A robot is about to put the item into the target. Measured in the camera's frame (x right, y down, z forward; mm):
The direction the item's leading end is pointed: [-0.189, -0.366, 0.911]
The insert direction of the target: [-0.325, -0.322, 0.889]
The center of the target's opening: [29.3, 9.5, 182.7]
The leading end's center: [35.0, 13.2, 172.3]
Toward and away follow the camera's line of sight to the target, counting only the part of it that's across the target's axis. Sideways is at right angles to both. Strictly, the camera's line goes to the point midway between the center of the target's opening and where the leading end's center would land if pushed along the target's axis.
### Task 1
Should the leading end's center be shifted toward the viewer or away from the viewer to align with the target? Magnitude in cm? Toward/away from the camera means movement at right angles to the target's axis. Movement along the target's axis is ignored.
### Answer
0.13 cm toward
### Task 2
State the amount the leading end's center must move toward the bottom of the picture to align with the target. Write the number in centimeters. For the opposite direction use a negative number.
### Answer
+0.12
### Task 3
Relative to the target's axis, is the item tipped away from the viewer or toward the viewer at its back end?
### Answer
Toward
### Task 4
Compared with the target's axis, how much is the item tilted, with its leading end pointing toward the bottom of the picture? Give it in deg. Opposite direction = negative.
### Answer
-7
